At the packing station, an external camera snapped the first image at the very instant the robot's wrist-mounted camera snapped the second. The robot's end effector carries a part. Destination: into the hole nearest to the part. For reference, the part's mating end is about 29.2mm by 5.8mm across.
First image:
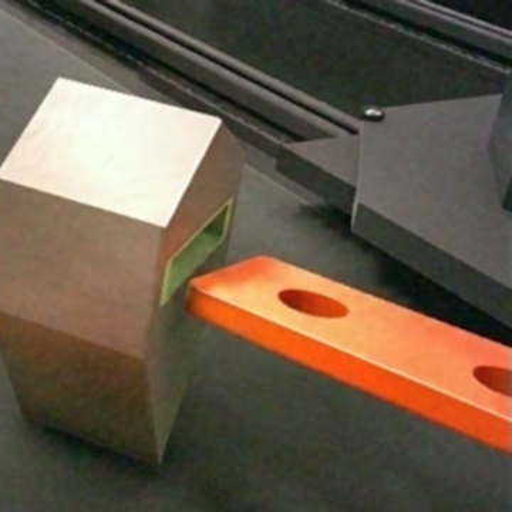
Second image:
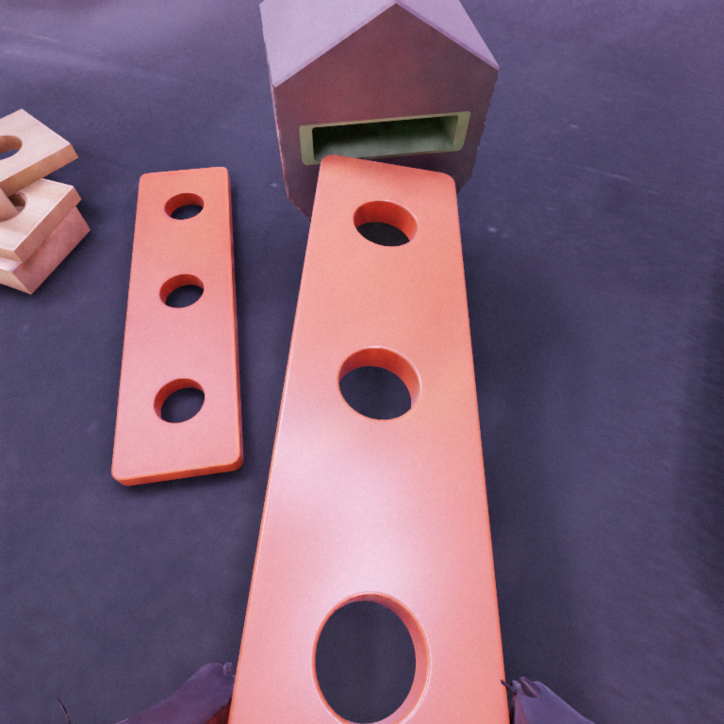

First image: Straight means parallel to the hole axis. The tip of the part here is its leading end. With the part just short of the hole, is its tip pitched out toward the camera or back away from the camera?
Back away from the camera

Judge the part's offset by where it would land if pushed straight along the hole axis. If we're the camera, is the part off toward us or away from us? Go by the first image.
away from us

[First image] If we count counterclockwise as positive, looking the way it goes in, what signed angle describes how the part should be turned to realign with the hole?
7.0°

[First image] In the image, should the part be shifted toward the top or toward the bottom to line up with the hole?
Toward the top

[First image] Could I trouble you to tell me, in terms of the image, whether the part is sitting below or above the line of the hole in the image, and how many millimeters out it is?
Below, 4.4 mm

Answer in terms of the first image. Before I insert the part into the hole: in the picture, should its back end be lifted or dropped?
Lifted

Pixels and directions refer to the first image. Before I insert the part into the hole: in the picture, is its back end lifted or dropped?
Dropped

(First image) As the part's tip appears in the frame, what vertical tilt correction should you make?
Tip tilted down
